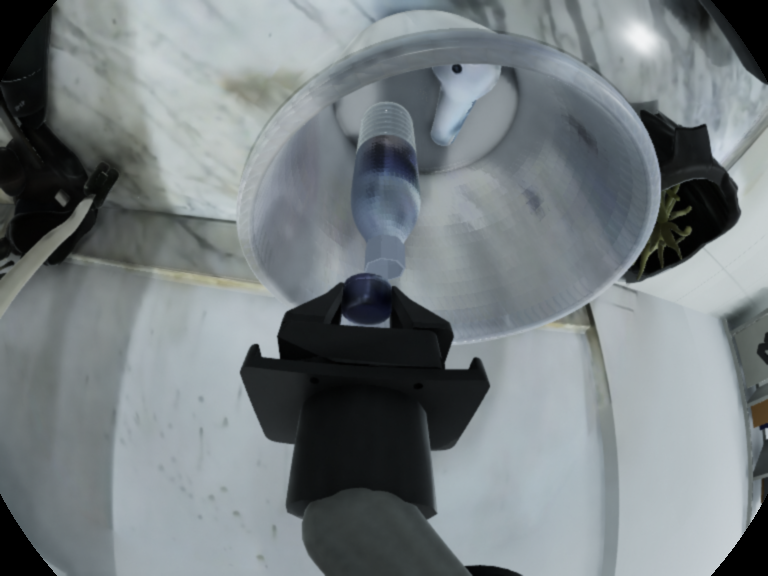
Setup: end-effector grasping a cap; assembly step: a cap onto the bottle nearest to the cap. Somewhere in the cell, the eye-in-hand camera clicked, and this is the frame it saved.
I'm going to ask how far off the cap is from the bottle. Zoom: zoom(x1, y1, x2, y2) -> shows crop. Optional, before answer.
zoom(310, 180, 440, 310)
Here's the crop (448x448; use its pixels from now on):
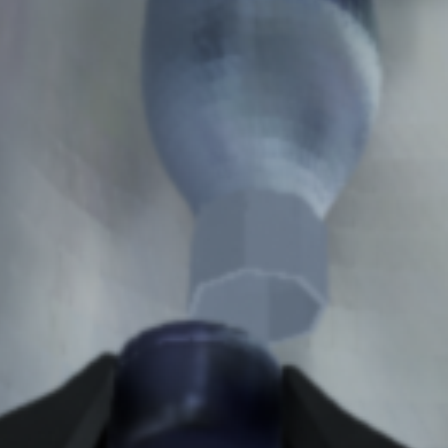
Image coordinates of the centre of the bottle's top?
x=257, y=309
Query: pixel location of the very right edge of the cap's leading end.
x=279, y=368
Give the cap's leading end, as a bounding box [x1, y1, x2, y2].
[118, 314, 279, 409]
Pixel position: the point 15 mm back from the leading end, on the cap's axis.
x=195, y=426
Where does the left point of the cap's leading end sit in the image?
x=117, y=362
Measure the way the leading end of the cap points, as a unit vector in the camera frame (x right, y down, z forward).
[0.02, -0.81, 0.58]
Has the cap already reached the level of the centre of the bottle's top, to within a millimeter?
No
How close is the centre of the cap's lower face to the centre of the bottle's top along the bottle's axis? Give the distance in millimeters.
9.4 mm
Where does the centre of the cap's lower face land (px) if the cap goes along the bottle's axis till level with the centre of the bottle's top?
x=200, y=326
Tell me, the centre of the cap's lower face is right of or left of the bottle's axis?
Left
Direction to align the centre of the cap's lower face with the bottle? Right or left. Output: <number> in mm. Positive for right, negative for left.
+11.8
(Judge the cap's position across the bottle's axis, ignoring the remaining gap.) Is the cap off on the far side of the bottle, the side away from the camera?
Yes
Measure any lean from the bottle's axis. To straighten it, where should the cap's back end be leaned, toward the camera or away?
It should be leaned away from the camera.
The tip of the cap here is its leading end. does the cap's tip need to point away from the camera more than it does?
no
